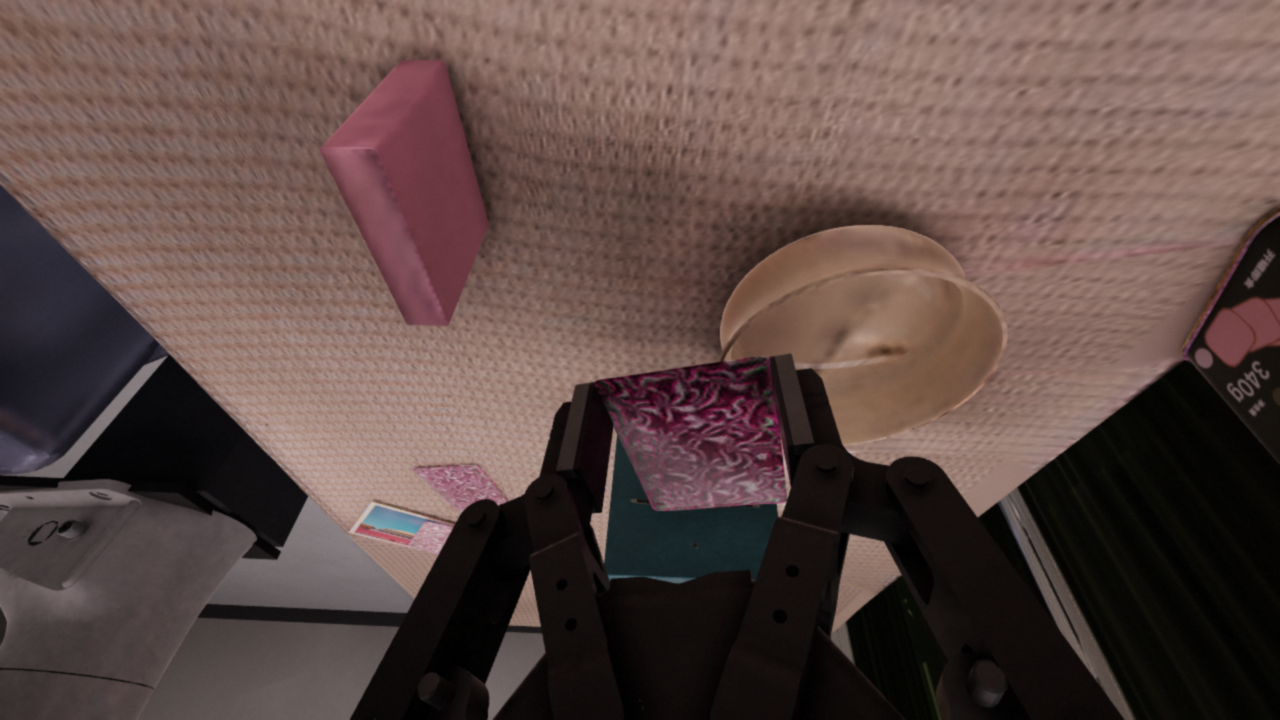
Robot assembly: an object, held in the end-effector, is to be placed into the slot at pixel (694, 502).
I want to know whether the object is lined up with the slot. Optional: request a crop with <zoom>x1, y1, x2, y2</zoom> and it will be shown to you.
<zoom>520, 320, 900, 700</zoom>
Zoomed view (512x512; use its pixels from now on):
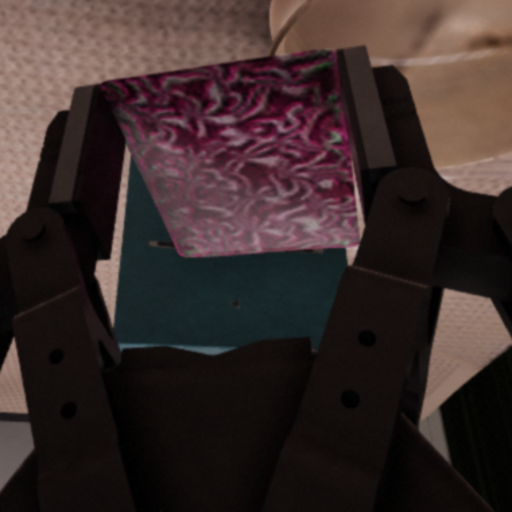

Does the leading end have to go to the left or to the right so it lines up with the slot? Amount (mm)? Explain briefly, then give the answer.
Leading end at (267, 252), slot at (235, 245)
Gap along the axis ≈ 39.0 mm
Pushed straight in, it lands at (262, 299)
Its miss has a component of 31.1 px to the right
Scale that way ≈ 2.74 px/mm
Offset = 31.1 / 2.74 = 11.4 mm
So: Left, 11.4 mm

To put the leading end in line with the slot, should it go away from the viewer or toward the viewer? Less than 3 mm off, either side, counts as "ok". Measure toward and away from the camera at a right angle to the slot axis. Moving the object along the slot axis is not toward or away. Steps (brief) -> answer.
Leading end at (267, 252), slot at (235, 245)
Gap along the axis ≈ 39.0 mm
Pushed straight in, it lands at (262, 299)
Its miss has a component of 50.2 px toward the viewer
Scale that way ≈ 2.59 px/mm
Offset = 50.2 / 2.59 = 19.4 mm
So: Away

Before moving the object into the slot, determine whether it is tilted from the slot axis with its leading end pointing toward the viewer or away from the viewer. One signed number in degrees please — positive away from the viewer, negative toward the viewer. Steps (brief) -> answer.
If it were straight, the object would be seen about 25° from end-on
It's seen about 29° from end-on
Its tail end leans 29 - 25 = 4° away from the viewer, so its leading end points toward the viewer
So: -4
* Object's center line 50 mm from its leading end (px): (240, 159)
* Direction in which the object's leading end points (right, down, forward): [0.25, 0.69, 0.68]
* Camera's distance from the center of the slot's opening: 27.1 cm
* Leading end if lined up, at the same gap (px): (236, 194)
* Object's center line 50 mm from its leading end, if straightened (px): (277, 169)
